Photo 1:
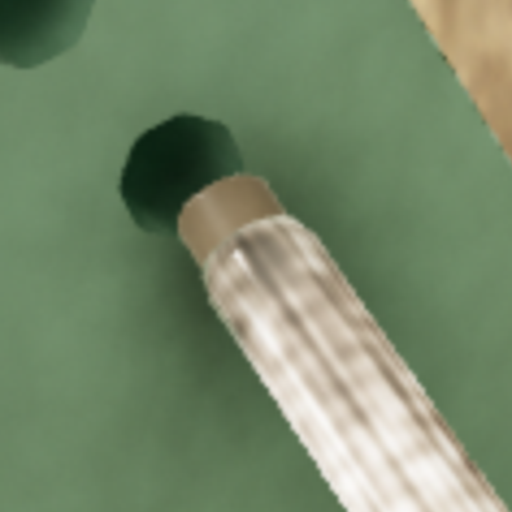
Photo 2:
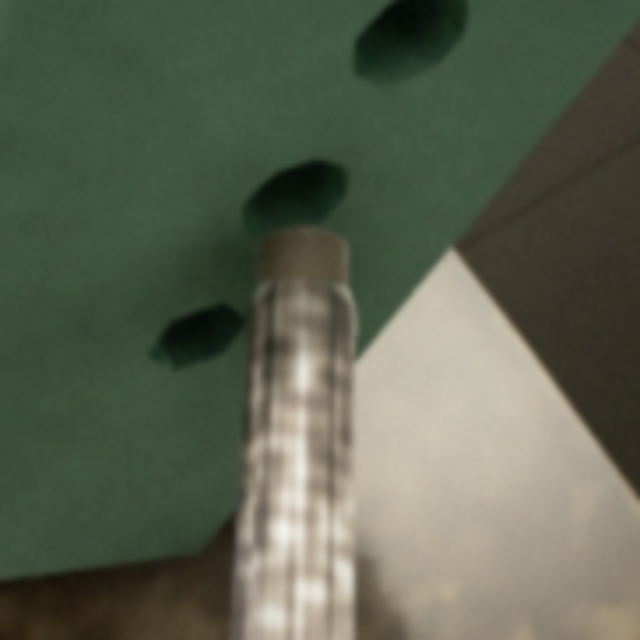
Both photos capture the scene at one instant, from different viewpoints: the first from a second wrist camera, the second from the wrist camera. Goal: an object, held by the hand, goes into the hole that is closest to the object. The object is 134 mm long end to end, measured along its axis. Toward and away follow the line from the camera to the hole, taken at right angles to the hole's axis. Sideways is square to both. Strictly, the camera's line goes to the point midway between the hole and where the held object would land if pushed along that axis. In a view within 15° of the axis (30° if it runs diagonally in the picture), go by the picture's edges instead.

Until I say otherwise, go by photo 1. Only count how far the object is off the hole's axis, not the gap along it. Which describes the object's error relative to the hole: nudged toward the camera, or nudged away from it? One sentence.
It's nudged away from the camera.
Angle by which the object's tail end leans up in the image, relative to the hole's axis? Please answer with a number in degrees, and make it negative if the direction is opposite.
-18
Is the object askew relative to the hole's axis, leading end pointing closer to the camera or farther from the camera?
Closer
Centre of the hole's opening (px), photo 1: (183,177)
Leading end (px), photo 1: (216,198)
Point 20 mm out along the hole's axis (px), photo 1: (307,268)
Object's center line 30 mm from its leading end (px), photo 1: (402,474)
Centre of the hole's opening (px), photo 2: (295,201)
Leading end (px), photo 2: (303,235)
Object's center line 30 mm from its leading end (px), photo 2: (294,549)
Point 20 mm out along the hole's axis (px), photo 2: (388,365)
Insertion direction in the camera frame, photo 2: [-0.38, -0.74, 0.55]
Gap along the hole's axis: 3 mm
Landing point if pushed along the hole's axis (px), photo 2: (290,213)
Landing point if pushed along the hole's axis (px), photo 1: (199,186)
